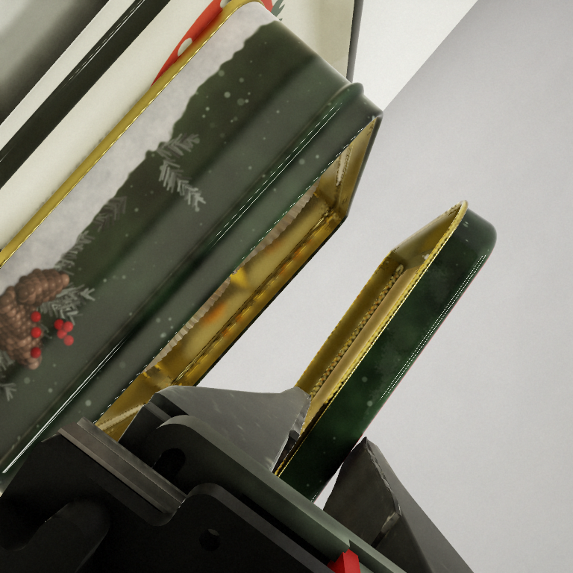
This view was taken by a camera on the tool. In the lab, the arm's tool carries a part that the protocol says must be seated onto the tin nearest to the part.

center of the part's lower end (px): x=313, y=376
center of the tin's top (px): x=242, y=311
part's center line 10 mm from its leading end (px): x=329, y=388
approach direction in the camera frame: [-0.74, -0.67, 0.09]
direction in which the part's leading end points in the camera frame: [-0.81, -0.57, 0.08]
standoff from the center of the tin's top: 46.2 mm
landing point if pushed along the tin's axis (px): x=244, y=313

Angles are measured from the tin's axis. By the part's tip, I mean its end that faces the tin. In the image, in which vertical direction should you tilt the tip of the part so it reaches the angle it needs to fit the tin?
Up

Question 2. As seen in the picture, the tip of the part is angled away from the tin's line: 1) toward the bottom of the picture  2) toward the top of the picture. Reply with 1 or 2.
1

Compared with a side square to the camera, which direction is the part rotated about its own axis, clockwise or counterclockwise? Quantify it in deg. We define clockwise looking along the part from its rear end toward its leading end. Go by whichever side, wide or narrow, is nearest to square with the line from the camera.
9 degrees counterclockwise

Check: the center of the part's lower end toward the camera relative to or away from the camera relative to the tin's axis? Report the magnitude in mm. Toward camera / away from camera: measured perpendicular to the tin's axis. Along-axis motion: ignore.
Hard to tell from this view: somewhere between 3.0 mm toward and 14.0 mm away. I'd look again from closer, or from another side.

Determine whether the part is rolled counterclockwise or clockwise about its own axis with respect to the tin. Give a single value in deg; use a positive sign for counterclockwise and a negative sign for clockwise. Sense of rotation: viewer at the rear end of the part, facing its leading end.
2
